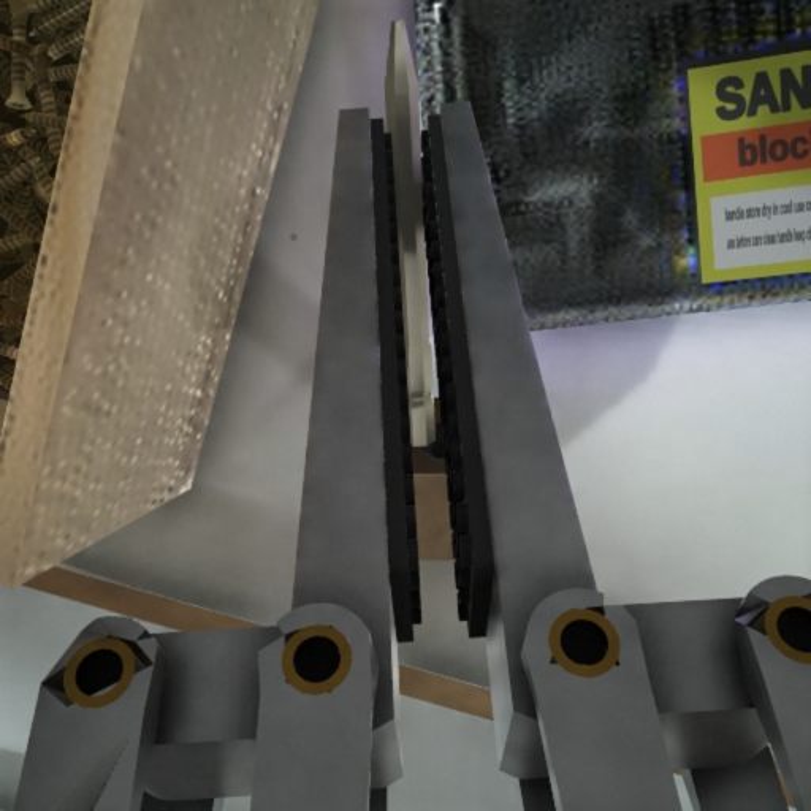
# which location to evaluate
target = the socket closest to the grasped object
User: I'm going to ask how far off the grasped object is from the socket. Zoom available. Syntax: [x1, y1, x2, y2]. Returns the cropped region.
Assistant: [320, 300, 510, 490]
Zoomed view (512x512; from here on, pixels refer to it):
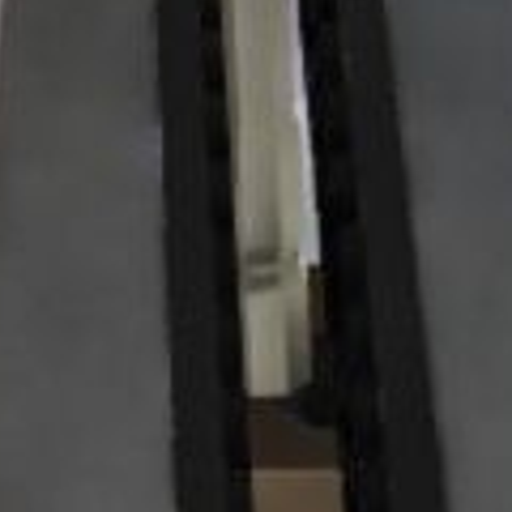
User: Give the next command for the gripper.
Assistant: Swing the grasped object's rear end 6° right and 14° toward the camera, pivoting on its leading end. Shift the grasped object 5 mm right. Then push it straight in.
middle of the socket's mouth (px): [336, 379]
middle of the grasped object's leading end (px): [268, 372]
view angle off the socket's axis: 43°
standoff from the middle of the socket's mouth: 1 mm
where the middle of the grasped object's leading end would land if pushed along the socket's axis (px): [268, 380]
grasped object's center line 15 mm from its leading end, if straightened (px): [278, 217]
